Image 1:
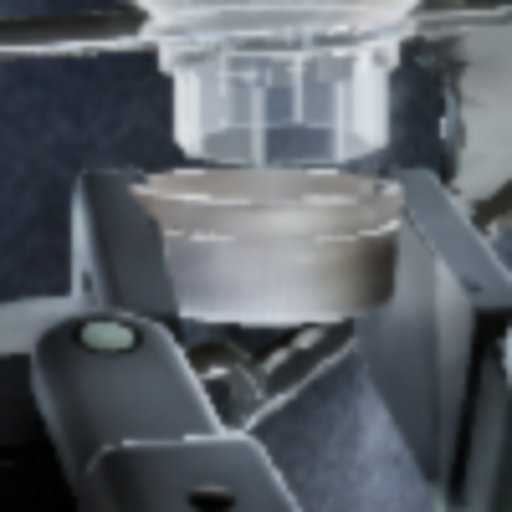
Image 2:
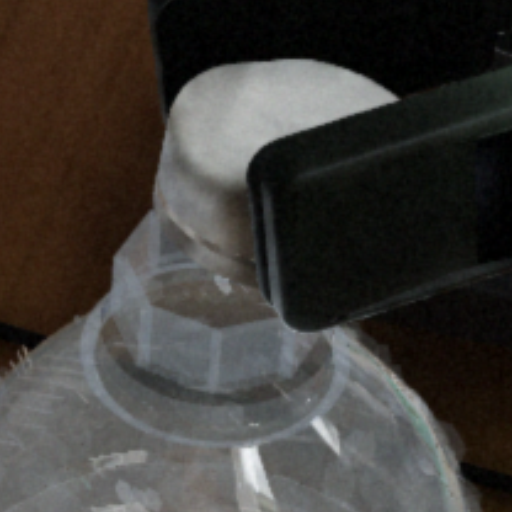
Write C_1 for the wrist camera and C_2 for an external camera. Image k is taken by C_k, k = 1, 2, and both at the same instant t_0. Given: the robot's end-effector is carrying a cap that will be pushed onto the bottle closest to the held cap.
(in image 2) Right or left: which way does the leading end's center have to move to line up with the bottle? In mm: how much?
6 mm left

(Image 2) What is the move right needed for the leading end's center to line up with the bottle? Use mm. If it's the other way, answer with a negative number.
-6

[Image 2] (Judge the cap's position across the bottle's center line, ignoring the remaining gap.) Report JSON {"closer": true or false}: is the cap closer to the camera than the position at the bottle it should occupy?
{"closer": false}

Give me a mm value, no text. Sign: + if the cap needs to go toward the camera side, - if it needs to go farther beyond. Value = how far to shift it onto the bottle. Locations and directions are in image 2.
6

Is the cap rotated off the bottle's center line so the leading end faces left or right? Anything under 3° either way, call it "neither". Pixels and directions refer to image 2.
Left

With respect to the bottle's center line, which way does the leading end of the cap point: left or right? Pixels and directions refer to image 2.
Left

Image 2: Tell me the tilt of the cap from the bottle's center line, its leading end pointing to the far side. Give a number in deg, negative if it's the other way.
-4.5

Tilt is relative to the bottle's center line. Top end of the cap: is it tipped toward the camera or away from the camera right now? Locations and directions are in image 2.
away
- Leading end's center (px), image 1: (265, 185)
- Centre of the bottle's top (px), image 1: (279, 142)
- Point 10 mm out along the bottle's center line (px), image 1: (280, 231)
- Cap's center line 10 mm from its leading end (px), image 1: (263, 279)
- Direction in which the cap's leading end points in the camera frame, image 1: [0.00, -1.00, -0.03]
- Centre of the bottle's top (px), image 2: (221, 265)
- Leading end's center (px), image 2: (283, 215)
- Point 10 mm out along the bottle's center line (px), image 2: (227, 194)
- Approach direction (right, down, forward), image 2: [-0.04, 0.74, 0.67]
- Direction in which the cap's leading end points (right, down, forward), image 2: [-0.12, 0.78, 0.61]
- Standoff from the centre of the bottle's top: 3 mm
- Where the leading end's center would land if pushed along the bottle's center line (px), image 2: (282, 233)
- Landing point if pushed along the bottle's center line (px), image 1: (265, 160)

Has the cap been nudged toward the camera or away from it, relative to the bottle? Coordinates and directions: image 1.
Toward it

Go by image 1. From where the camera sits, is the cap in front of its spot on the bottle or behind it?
in front
